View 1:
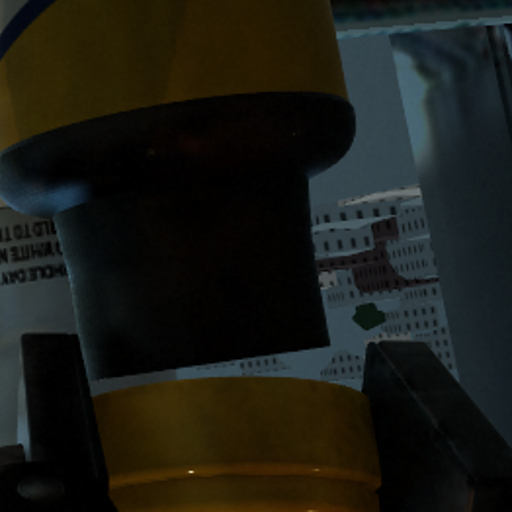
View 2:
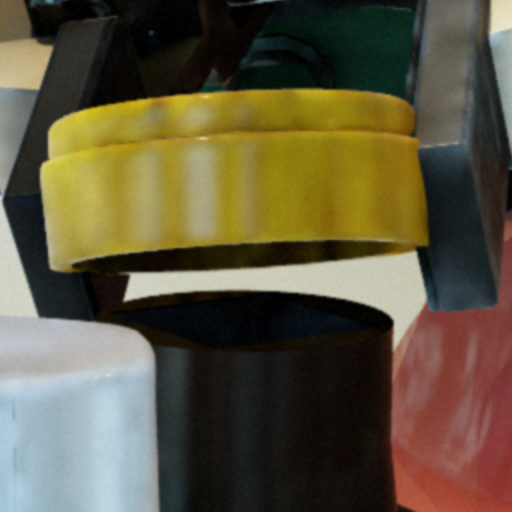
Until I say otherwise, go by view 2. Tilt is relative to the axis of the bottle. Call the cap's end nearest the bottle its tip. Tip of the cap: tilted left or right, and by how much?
Right by 4°
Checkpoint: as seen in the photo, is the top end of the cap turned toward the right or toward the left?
left
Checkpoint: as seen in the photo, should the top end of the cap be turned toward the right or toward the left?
right
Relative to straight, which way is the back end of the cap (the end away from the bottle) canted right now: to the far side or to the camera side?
Far side
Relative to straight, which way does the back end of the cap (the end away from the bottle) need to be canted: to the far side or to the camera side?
Camera side
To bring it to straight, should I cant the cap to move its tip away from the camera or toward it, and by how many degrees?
Tip away from the camera, 15°
